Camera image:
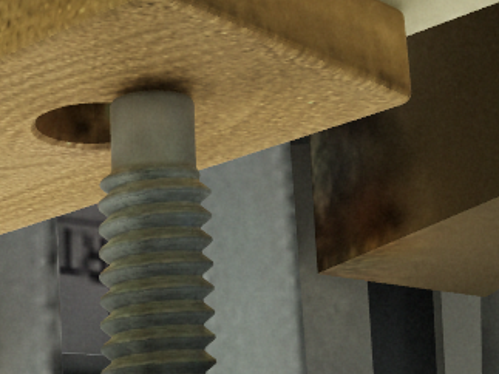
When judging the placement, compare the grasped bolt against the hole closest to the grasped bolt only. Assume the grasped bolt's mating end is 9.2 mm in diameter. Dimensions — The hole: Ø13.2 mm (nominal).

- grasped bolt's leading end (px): [151, 99]
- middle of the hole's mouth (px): [96, 126]
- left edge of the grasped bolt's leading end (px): [109, 100]
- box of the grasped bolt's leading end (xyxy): [110, 88, 194, 109]
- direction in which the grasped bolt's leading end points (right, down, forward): [0.01, -0.98, 0.19]
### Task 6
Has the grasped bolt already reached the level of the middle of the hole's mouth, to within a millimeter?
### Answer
yes
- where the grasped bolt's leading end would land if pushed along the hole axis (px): [151, 92]
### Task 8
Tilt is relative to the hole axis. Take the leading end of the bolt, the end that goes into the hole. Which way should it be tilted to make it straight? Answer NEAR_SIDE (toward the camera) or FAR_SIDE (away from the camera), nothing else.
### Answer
FAR_SIDE
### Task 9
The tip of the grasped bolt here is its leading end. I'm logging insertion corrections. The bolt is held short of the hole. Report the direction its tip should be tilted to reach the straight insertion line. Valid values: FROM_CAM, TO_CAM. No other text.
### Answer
FROM_CAM
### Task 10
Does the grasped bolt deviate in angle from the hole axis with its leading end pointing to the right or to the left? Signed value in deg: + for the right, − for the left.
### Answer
1
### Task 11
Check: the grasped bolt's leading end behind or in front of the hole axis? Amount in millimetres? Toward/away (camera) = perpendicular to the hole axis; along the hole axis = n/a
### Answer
9.1 mm in front
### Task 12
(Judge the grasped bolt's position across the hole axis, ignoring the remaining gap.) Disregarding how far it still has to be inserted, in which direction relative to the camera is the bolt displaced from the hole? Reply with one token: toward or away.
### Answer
toward
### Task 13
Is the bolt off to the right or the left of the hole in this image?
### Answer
The right
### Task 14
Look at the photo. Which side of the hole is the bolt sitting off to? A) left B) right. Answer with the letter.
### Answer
B
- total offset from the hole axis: 10.8 mm
